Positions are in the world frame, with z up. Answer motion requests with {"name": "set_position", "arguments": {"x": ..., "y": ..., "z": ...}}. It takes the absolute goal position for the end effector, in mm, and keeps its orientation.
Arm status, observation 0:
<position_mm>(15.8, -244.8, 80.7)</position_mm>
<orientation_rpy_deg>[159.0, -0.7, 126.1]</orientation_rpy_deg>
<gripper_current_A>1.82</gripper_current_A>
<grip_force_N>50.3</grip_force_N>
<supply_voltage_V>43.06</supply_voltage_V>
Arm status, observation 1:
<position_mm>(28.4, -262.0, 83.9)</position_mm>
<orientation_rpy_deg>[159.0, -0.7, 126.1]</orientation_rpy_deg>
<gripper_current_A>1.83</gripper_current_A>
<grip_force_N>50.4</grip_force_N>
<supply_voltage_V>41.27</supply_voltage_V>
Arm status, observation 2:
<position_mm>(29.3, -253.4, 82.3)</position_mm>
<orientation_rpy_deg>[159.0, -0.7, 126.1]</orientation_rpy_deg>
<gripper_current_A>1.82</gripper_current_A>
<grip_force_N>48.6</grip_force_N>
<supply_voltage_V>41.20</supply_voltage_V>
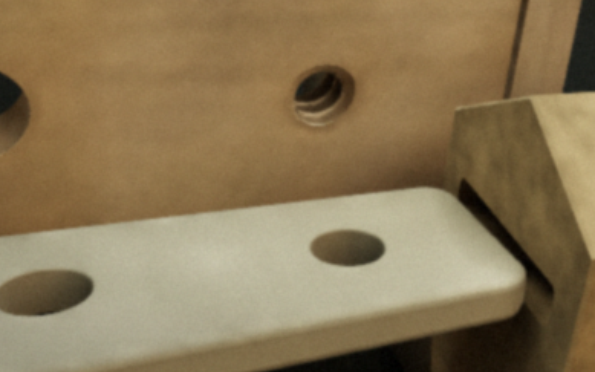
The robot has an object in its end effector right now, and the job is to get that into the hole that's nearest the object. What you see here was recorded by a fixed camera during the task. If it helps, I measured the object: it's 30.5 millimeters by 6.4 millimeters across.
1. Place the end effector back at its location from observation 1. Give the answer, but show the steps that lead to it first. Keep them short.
Now at (29.3, -253.4, 82.3)
Move by (-0.9, -8.6, 1.6)
x: 29.3 - 0.9 = 28.4
y: -253.4 - 8.6 = -262.0
z: 82.3 + 1.6 = 83.9
=> {"name": "set_position", "arguments": {"x": 28.4, "y": -262.0, "z": 83.9}}
